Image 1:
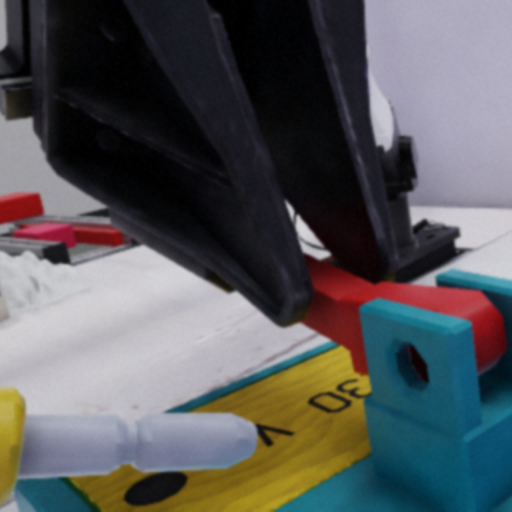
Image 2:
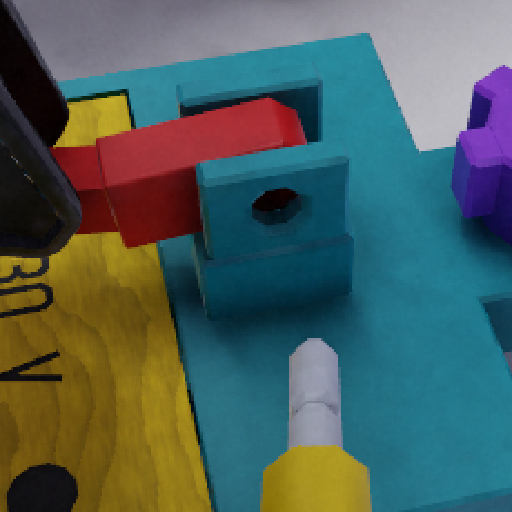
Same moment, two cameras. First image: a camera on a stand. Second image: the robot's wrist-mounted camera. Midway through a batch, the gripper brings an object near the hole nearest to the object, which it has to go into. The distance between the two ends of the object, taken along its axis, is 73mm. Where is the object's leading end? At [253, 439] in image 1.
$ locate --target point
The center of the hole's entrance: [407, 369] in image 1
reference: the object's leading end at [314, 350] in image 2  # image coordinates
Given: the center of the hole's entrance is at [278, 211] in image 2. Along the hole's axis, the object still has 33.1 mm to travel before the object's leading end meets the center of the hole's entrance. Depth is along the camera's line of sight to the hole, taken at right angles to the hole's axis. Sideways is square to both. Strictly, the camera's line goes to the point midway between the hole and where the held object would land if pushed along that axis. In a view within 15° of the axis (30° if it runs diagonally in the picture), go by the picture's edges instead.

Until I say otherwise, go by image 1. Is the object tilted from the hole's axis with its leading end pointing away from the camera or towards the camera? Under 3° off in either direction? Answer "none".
none
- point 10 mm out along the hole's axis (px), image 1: [367, 389]
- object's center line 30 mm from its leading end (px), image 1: [44, 445]
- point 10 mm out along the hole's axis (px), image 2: [289, 251]
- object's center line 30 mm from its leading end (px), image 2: [315, 465]
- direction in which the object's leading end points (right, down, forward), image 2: [-0.01, -0.56, 0.83]
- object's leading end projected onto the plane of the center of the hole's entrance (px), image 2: [274, 209]
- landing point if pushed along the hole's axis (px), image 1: [404, 364]
